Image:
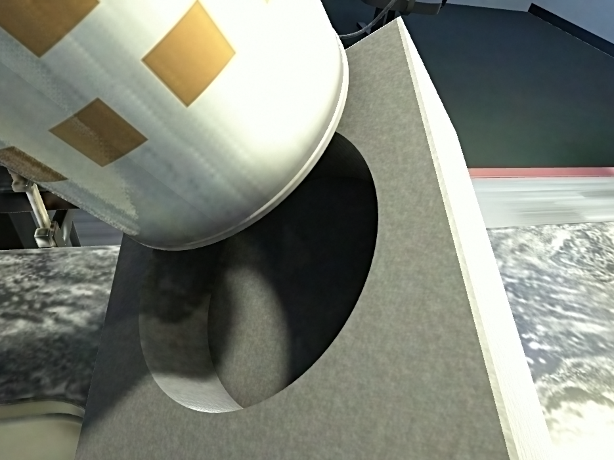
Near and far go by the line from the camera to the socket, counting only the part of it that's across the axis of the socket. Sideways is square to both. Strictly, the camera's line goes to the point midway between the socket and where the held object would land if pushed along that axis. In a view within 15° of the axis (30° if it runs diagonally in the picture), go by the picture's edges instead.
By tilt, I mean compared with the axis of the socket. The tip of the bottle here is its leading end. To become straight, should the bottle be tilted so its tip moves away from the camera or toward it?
It should be tilted so its tip moves toward the camera.

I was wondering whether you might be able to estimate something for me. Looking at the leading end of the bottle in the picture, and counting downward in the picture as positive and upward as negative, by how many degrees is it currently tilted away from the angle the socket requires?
+4°

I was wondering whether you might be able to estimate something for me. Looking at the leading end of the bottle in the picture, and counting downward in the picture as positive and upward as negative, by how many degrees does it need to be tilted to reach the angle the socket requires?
-4°

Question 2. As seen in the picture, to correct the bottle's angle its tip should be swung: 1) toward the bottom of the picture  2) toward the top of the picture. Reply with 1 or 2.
2

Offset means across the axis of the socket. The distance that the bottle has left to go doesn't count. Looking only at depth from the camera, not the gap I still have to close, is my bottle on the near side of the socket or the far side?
It's on the far side.

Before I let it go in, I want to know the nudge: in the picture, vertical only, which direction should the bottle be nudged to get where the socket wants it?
Down

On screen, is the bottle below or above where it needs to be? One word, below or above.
above

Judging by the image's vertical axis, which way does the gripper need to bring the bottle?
Down
